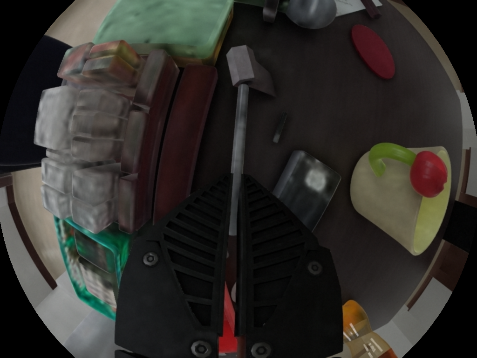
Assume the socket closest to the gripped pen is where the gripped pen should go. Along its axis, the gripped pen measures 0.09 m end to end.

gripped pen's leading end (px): x=243, y=86
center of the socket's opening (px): x=247, y=83
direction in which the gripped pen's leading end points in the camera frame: [0.08, -1.00, 0.04]
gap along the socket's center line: 2 mm
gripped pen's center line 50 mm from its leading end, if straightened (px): x=259, y=162
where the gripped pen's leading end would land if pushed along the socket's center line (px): x=243, y=83

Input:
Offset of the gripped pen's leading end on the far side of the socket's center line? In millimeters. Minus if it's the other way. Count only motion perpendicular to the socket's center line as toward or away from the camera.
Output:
-1

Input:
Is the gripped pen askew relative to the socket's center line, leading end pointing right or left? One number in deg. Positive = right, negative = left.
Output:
13

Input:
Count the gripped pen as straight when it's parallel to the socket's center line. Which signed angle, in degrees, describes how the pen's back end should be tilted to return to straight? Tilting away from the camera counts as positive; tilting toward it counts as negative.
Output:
+15°

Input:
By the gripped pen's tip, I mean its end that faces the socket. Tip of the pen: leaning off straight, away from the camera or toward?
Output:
Away
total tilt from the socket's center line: 20°
